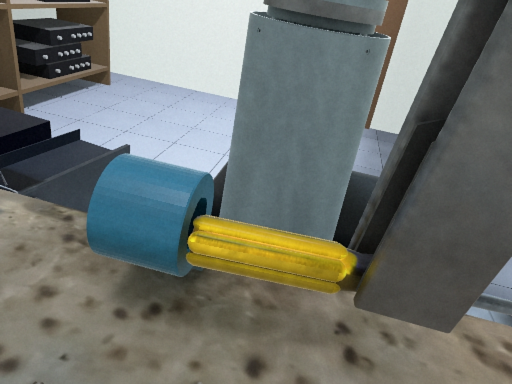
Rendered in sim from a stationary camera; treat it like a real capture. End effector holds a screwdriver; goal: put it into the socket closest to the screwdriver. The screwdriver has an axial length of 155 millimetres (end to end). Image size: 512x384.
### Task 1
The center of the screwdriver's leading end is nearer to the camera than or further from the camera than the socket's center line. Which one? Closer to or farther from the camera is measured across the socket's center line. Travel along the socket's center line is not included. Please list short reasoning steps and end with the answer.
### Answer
Leading end at [191, 237], socket at [197, 224]
Gap along the axis ≈ 1.5 mm
Pushed straight in, it lands at [187, 236]
Its miss has a component of 6.7 px nearer to the camera
Scale that way ≈ 0.73 px/mm
Offset = 6.7 / 0.73 = 9.2 mm
So: Nearer
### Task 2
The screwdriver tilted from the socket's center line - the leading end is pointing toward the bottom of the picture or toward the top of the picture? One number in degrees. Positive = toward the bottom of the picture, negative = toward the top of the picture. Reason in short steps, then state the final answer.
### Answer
Leading end at [191, 237]
50 mm back along its center line: [342, 269]
If it were straight, that would be at [344, 277]
The difference has a component of 6.5 px toward the top of the picture
At about 3.2 px/mm, that's 6.5 / 3.2 = 2.0 mm
Its tail end leans asin(2.0 / 50) = 2° that way, so its leading end points toward the bottom of the picture
So: 2
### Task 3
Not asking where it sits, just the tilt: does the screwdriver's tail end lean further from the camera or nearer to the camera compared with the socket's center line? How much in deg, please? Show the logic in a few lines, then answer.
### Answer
Leading end at [191, 237]
50 mm back along its center line: [342, 269]
If it were straight, that would be at [344, 277]
The difference has a component of 2.6 px further from the camera
At about 0.49 px/mm, that's 2.6 / 0.49 = 5.3 mm
Its tail end leans asin(5.3 / 50) = 6° that way, so its leading end points nearer to the camera
So: Further, 6°
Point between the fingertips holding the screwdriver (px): [393, 287]
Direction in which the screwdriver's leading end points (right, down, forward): [-0.98, -0.21, 0.00]
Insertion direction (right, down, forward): [-0.97, -0.23, 0.11]
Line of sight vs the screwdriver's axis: 82°
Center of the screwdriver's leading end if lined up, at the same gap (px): [201, 225]
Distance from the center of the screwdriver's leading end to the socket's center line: 10.4 mm
